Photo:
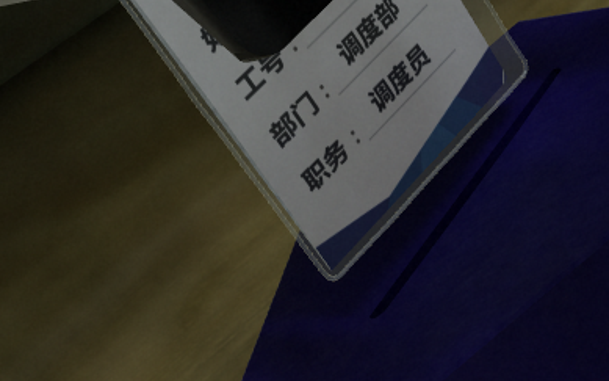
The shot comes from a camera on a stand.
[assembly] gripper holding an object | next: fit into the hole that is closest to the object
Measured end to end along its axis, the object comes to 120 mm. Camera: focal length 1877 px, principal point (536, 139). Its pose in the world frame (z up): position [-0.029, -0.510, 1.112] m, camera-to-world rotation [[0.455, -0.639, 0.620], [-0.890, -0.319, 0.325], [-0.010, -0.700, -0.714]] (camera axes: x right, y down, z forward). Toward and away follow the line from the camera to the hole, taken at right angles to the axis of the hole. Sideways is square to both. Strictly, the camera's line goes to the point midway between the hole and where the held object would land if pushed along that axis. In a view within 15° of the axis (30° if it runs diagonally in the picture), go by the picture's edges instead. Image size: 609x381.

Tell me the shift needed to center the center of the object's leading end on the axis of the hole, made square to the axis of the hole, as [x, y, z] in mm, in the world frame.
[1.8, -3.1, 2.6]

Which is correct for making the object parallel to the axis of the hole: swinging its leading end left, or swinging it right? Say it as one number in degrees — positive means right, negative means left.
7

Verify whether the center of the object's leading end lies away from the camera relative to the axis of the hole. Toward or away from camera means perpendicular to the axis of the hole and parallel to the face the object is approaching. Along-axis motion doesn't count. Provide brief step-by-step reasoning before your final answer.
Leading end at (436, 175), hole at (470, 188)
Gap along the axis ≈ 7.1 mm
Pushed straight in, it lands at (455, 196)
Its miss has a component of 3.8 px away from the camera
Scale that way ≈ 1.79 px/mm
Offset = 3.8 / 1.79 = 2.1 mm
Final answer: yes

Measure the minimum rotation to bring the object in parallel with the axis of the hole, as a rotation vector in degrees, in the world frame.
[-5, -4, 3]

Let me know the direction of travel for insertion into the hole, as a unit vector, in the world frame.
[0.08, -0.61, -0.79]
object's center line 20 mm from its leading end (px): (391, 108)
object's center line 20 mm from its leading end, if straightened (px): (382, 114)
